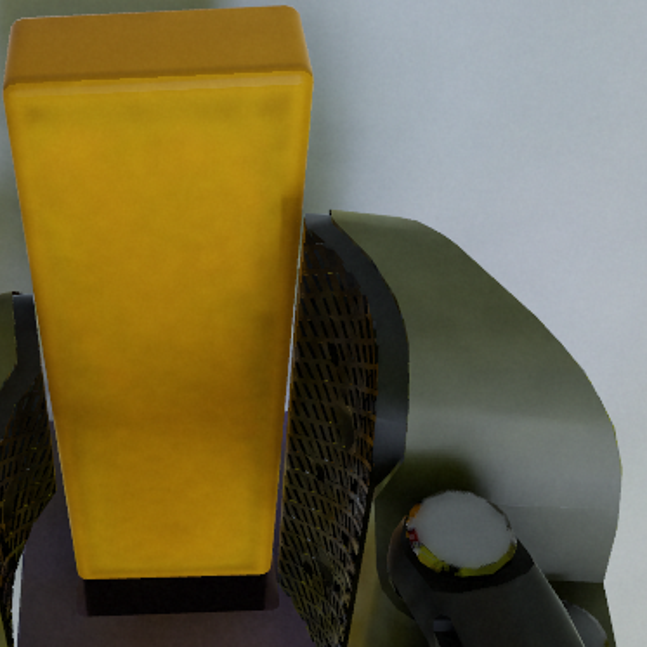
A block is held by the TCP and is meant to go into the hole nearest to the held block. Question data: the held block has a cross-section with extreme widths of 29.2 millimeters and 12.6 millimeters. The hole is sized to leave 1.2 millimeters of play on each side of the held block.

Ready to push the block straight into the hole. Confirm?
No. Swing the block's tail end 4 degrees away from the camera, pivoting on its leading end. Then push it straight in.
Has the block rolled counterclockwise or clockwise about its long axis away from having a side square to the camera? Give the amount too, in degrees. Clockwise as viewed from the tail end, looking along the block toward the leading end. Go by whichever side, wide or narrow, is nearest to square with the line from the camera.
0 degrees
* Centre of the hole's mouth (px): [175, 571]
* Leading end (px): [172, 543]
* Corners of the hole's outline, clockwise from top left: [78, 536], [269, 529], [280, 609], [76, 617]
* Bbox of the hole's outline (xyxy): [76, 529, 280, 617]
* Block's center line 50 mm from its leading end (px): [165, 323]
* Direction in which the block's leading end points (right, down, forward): [0.05, 0.70, 0.71]
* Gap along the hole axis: 7.8 mm
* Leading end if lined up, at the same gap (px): [175, 543]
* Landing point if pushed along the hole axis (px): [173, 571]
